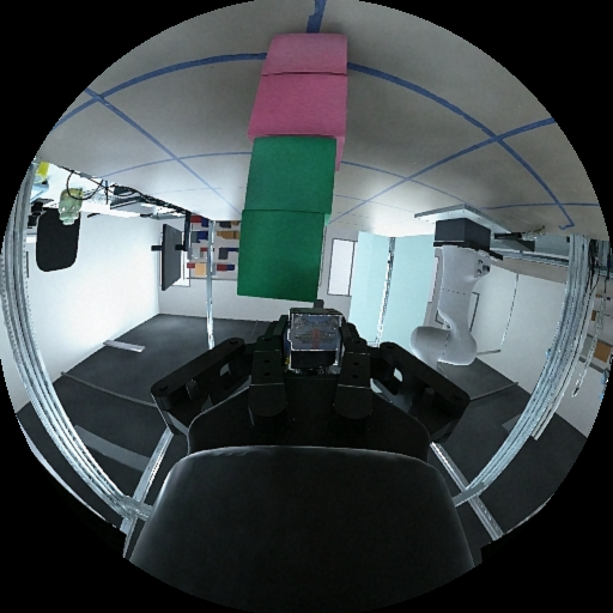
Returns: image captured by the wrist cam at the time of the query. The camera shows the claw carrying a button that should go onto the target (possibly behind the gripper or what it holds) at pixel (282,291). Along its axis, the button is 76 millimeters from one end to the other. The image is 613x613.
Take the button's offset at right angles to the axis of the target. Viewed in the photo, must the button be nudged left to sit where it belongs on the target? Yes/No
Yes

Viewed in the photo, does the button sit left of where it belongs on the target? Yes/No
No

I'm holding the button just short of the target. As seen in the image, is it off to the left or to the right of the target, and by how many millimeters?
To the right, 23 mm

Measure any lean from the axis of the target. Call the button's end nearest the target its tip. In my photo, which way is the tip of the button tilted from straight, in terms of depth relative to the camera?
Away from the camera

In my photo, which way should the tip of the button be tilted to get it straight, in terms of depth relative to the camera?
Toward the camera

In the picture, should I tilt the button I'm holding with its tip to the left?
No
